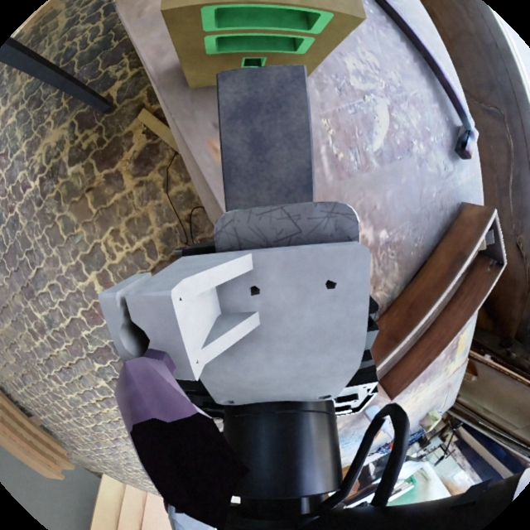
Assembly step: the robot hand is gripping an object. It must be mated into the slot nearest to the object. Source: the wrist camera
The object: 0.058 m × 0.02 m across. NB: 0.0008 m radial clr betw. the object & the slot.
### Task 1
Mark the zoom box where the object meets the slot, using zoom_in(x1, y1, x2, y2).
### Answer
zoom_in(150, 10, 390, 250)
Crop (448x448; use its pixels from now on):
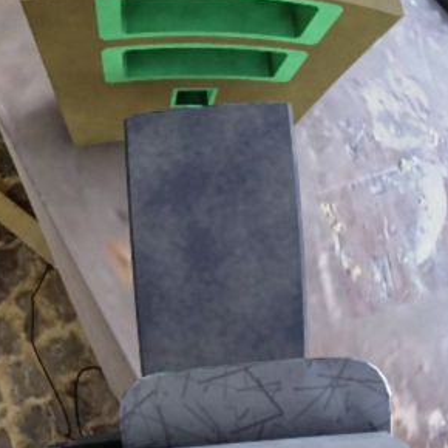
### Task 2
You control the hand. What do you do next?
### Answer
Roll the object 14 degrees clockwise, as seen from its rear end. Then slide it straight in.
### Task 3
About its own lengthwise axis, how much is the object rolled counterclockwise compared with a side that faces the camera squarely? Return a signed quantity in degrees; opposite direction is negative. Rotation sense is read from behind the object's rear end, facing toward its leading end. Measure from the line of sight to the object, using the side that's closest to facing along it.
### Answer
+4
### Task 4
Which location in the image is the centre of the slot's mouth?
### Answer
(203, 62)
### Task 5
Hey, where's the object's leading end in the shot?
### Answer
(208, 114)
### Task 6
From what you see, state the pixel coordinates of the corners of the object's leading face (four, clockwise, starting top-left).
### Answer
(122, 115), (291, 99), (287, 121), (136, 134)
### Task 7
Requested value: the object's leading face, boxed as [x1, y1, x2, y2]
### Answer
[122, 99, 291, 134]
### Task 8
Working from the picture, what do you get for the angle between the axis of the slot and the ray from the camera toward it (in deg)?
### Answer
57
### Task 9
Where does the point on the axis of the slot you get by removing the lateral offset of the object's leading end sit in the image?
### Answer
(208, 114)
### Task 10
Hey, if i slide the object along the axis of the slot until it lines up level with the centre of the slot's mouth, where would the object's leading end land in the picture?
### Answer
(203, 62)
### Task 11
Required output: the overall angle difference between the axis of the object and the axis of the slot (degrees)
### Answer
1
